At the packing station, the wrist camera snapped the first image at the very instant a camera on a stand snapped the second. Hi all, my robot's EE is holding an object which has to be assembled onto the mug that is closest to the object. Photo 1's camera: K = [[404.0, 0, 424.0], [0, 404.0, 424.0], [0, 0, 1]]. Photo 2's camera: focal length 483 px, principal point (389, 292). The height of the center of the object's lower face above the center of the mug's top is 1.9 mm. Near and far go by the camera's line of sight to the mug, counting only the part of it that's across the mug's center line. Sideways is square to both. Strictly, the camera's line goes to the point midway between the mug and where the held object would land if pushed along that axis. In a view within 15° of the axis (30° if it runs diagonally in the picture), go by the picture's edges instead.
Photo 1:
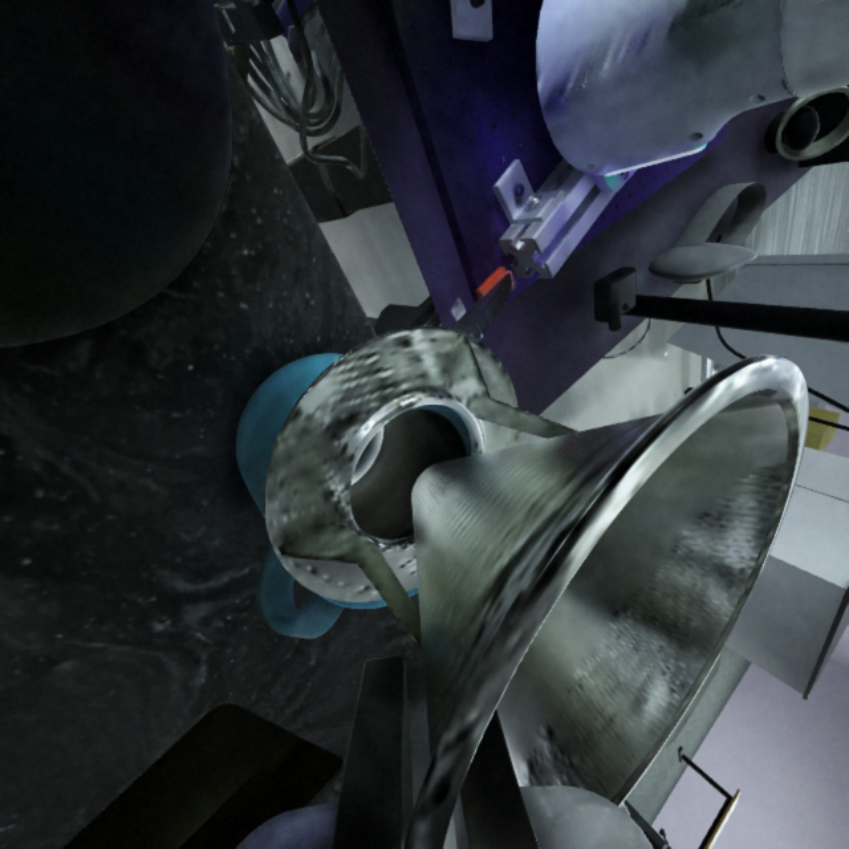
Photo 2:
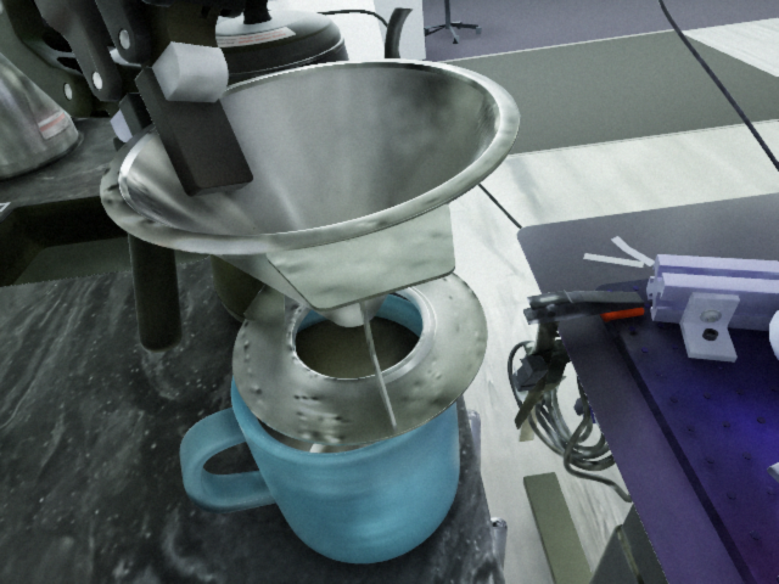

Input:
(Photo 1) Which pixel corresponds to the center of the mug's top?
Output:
(409, 508)
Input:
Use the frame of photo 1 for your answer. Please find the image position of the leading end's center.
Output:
(414, 473)
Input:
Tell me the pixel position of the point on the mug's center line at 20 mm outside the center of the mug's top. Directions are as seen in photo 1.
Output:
(444, 537)
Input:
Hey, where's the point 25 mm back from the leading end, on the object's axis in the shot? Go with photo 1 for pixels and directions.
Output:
(461, 508)
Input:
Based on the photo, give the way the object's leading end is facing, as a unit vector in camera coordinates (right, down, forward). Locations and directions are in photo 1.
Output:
[-0.57, -0.32, 0.76]
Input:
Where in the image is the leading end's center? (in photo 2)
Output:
(358, 331)
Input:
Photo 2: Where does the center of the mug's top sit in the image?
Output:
(340, 361)
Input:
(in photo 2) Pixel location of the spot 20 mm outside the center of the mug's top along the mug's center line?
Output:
(329, 322)
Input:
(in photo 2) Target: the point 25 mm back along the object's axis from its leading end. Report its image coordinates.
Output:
(347, 282)
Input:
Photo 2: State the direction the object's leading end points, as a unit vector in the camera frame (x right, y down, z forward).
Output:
[0.12, 0.74, 0.67]
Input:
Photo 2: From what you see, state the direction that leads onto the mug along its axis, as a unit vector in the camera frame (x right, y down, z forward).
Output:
[0.11, 0.75, 0.65]
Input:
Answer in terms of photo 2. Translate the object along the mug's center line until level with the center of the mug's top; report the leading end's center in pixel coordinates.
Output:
(359, 334)
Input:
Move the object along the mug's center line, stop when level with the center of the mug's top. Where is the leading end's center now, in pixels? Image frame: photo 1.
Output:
(411, 471)
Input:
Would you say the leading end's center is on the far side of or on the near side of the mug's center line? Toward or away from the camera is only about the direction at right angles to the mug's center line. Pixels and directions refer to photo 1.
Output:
near side
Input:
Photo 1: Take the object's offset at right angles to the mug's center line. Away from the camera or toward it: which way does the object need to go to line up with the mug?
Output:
away
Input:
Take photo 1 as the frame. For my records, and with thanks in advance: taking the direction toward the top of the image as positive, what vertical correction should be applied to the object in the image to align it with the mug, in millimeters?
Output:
-10.4 mm
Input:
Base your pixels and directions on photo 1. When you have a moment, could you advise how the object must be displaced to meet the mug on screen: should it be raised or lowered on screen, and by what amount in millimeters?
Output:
Lowered, 10.4 mm
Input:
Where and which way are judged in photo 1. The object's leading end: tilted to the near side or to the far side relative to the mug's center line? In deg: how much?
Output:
1 deg to the near side
